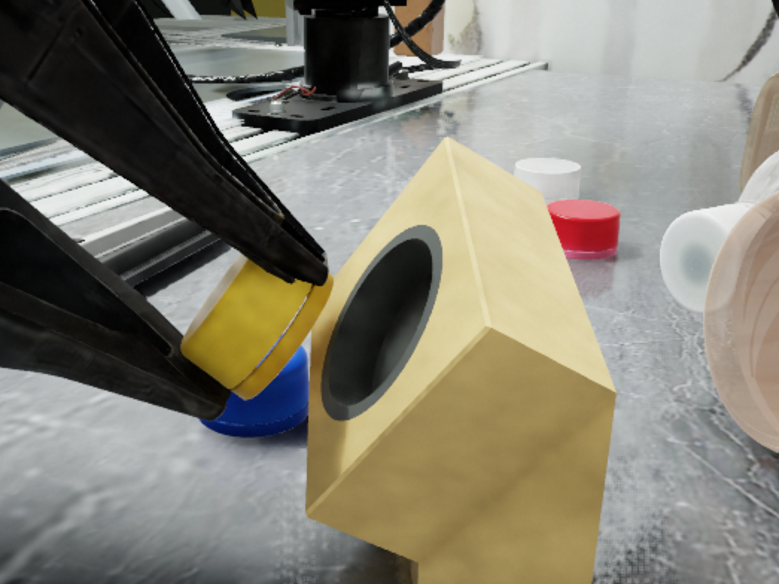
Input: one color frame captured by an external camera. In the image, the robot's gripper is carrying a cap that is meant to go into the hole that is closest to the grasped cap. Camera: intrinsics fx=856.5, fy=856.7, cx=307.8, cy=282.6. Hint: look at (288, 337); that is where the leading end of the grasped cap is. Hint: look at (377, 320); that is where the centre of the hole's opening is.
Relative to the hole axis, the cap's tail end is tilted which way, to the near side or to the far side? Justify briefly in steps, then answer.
If it were straight, the cap would be seen about 72° from end-on
It's seen about 80° from end-on
Its tail end leans 80 - 72 = 8° to the far side, so its leading end points to the near side
Answer: Far side
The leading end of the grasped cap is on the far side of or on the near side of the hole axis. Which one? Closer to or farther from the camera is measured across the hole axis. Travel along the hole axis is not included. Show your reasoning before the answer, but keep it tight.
Leading end at (288, 337), hole at (377, 320)
Gap along the axis ≈ 8.0 mm
Pushed straight in, it lands at (322, 353)
Its miss has a component of 35.1 px to the far side
Scale that way ≈ 1.9 px/mm
Offset = 35.1 / 1.9 = 18.5 mm
Answer: Far side
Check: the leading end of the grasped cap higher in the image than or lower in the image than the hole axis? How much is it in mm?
Lower, 10.2 mm
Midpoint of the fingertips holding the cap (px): (270, 324)
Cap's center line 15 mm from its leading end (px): (227, 293)
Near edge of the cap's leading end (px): (301, 344)
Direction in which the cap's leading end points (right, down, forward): [0.80, 0.58, 0.16]
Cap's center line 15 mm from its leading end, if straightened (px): (222, 305)
